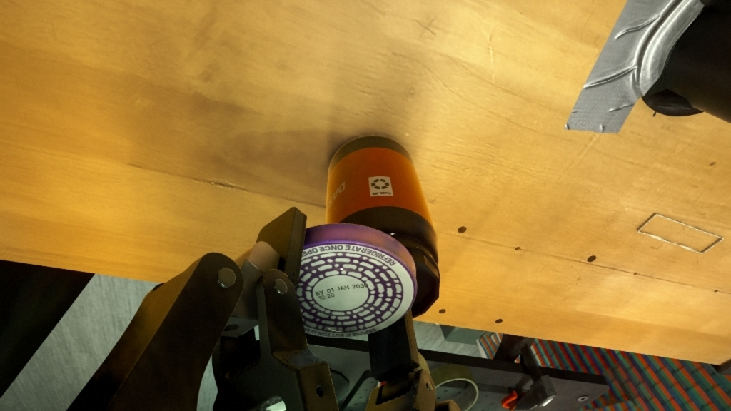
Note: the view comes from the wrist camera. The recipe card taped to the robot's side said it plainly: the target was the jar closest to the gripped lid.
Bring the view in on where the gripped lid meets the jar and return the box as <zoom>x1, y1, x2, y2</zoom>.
<zoom>50, 1, 460, 411</zoom>
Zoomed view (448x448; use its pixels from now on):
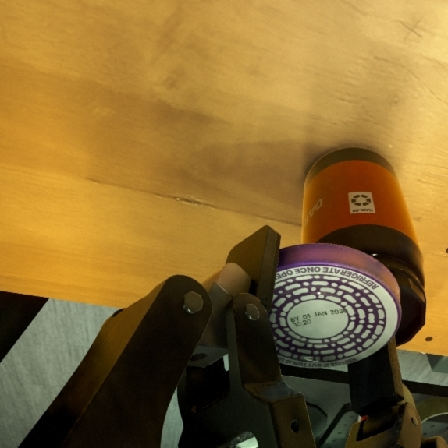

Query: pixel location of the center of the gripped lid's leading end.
(318,303)

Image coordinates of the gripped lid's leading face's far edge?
(324,350)

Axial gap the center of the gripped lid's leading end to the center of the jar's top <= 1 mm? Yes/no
no

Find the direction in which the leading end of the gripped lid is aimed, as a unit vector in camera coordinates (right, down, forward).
[-0.04, -0.62, 0.78]

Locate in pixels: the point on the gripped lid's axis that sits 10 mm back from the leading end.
(317,323)

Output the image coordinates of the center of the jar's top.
(368,320)

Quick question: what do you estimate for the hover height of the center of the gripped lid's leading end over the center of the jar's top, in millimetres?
18.7 mm

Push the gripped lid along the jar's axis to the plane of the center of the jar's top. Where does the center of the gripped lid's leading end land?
(318,271)

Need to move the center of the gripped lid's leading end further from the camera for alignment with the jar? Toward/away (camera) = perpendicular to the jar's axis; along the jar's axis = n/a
yes

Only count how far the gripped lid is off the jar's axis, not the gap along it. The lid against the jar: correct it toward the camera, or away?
away

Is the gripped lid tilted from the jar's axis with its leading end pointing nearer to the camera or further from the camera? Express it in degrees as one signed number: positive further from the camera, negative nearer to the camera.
-1

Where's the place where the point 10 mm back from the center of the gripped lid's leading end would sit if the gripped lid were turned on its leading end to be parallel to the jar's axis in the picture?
(318,323)
